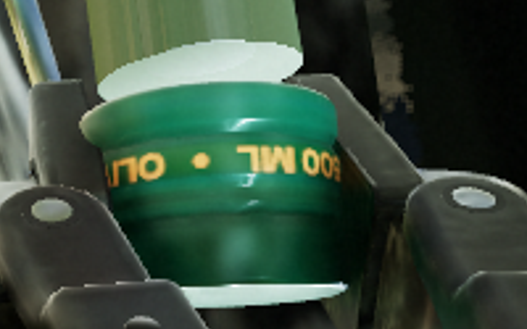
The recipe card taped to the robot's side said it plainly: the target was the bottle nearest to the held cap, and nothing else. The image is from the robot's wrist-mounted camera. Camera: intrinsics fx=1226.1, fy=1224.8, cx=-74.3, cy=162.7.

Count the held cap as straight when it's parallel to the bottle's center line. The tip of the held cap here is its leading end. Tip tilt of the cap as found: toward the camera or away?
As found, the tip is tilted 2° toward the camera.

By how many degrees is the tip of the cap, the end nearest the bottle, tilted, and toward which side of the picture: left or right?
4° to the right
